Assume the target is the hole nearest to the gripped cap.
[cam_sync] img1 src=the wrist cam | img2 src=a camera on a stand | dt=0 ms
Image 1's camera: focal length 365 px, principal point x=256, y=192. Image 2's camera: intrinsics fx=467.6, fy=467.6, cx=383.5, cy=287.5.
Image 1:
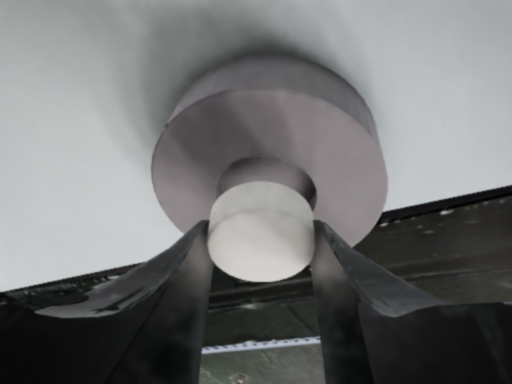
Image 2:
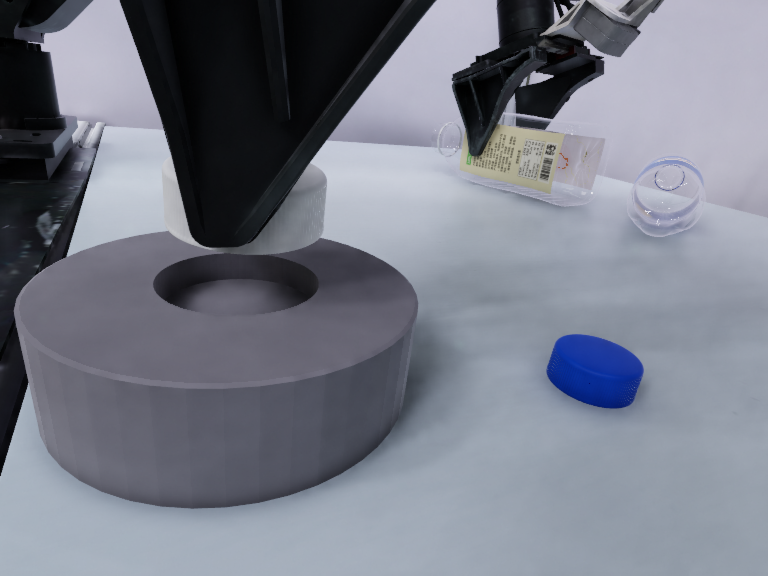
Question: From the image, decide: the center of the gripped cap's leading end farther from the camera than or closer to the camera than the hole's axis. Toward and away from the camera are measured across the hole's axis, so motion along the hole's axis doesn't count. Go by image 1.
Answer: Closer

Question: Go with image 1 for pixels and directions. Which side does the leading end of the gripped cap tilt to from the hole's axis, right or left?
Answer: Left

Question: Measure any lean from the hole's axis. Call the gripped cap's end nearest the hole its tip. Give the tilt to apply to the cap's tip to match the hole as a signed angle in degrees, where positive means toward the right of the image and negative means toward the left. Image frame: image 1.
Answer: +5.1°

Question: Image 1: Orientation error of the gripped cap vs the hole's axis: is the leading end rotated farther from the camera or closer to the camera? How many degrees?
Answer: 2.4° farther

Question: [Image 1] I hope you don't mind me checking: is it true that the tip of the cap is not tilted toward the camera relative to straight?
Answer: Yes
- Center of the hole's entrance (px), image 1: x=265, y=196
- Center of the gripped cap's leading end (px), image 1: x=261, y=221
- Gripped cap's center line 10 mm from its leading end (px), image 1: x=261, y=239
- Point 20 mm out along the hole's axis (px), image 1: x=260, y=228
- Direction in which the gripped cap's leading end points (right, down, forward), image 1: [0.03, -0.64, 0.77]
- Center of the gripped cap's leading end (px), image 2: x=247, y=222
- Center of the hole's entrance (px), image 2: x=240, y=279
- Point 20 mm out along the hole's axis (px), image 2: x=239, y=214
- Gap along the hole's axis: 17.9 mm
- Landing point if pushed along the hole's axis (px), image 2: x=247, y=280
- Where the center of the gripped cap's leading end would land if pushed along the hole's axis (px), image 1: x=265, y=193
